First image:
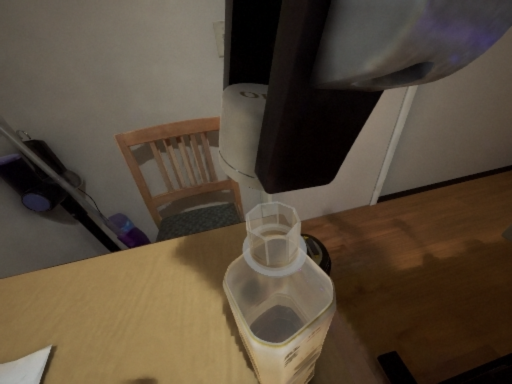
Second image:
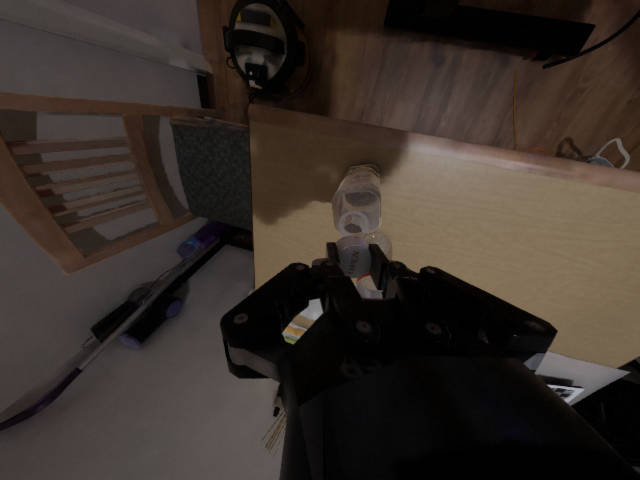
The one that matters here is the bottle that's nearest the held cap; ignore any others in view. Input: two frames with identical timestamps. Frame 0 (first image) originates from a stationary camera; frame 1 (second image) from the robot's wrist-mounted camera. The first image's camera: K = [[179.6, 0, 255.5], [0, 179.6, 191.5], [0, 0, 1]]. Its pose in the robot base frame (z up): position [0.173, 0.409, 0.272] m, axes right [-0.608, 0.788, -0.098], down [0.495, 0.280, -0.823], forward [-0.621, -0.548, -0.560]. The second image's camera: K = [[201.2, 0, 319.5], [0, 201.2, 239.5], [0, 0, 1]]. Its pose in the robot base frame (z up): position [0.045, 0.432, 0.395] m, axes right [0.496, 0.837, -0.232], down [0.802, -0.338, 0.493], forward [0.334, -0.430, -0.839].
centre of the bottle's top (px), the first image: (272, 218)
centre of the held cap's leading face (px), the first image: (263, 161)
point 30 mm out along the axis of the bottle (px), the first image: (268, 157)
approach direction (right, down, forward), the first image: [0.10, 0.82, 0.56]
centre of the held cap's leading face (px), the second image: (349, 251)
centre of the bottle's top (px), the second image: (351, 233)
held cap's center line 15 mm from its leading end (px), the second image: (352, 259)
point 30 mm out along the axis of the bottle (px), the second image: (348, 249)
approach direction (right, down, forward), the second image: [0.23, -0.49, 0.84]
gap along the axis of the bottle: 29 mm
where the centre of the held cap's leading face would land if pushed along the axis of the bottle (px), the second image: (353, 236)
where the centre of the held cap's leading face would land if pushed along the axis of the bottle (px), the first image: (268, 222)

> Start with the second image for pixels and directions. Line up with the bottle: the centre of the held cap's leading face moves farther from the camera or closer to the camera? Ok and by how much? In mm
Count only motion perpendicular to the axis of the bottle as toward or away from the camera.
2 mm closer

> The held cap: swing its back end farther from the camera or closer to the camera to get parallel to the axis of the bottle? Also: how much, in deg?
11.5 degrees farther

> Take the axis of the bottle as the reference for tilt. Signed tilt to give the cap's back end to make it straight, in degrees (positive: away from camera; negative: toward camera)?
+11.5°

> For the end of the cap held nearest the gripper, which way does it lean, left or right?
right

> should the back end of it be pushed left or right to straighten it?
left

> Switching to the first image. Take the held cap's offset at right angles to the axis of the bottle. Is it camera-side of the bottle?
Yes.

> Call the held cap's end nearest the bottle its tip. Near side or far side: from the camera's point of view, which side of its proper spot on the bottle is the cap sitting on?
Near side
